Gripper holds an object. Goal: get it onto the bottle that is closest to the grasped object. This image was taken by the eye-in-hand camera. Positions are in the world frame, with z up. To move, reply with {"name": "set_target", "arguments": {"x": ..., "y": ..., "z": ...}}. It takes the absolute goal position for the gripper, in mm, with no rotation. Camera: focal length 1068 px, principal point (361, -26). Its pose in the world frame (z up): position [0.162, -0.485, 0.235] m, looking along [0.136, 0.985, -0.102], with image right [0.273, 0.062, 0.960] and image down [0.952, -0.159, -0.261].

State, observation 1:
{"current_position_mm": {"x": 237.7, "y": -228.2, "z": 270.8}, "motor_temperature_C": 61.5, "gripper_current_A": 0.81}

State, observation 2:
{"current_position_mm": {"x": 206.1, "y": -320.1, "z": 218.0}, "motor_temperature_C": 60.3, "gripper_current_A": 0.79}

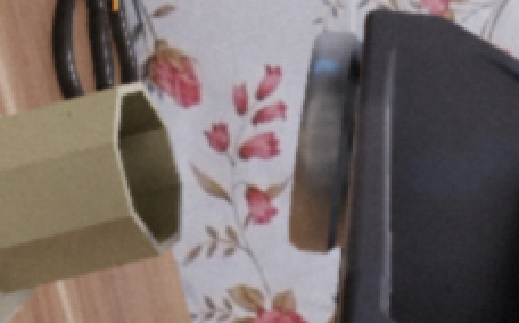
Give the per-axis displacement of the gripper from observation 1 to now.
{"x": -31.6, "y": -91.9, "z": -52.8}
